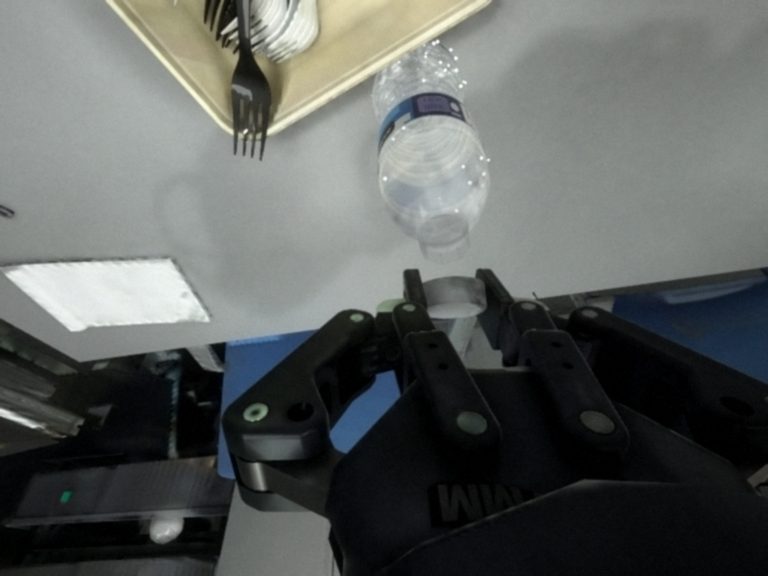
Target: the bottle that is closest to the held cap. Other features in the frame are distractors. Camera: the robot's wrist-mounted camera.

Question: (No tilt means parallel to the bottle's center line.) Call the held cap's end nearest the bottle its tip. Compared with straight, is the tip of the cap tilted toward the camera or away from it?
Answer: The tip is tilted 22.6° toward the camera.

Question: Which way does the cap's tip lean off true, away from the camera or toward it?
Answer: Toward

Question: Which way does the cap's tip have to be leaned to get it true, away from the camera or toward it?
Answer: Away

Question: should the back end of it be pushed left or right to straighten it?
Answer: right

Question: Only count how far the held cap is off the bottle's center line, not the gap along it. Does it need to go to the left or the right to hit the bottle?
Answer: right

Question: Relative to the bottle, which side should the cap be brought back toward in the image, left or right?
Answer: Right

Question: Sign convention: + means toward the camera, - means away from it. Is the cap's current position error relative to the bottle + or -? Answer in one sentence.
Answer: The error is -.

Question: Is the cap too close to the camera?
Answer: No.

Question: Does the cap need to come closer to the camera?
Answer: Yes.
